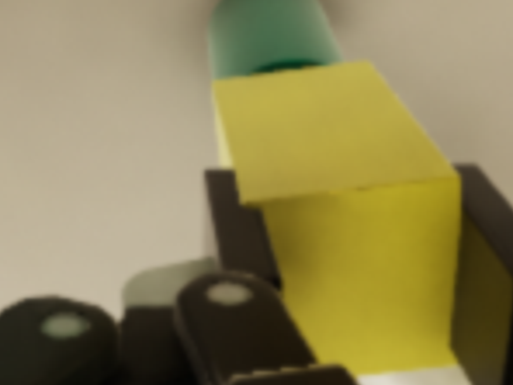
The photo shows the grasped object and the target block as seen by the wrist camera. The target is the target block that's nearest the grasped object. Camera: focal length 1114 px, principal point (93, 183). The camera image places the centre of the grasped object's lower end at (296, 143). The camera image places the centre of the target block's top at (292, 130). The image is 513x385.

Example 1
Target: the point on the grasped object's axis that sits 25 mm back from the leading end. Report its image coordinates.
(317, 192)

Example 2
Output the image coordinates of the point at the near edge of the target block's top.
(273, 63)

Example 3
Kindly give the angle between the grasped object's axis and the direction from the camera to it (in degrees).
21°

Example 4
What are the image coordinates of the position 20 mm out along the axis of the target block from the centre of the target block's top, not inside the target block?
(305, 175)

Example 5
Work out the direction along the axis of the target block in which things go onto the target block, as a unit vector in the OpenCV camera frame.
[0.05, -0.43, 0.90]

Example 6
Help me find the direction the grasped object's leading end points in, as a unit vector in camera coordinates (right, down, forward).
[0.03, -0.36, 0.93]

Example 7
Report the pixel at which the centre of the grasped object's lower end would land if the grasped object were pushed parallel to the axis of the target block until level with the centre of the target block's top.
(294, 138)

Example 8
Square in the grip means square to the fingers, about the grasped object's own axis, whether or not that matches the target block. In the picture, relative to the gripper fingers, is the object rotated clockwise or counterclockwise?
It's rotated counterclockwise.

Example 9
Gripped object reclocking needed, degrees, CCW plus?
-7°

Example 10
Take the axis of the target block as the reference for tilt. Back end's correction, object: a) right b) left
b

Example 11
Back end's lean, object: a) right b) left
a

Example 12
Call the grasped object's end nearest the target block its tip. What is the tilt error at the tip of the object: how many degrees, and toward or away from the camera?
4° away from the camera

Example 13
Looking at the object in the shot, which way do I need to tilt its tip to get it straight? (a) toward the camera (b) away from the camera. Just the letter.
a

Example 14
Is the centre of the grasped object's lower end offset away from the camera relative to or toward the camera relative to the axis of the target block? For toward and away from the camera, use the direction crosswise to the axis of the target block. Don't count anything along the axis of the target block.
Away

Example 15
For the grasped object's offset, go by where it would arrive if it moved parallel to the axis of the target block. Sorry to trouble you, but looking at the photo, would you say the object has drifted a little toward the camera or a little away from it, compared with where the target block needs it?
away
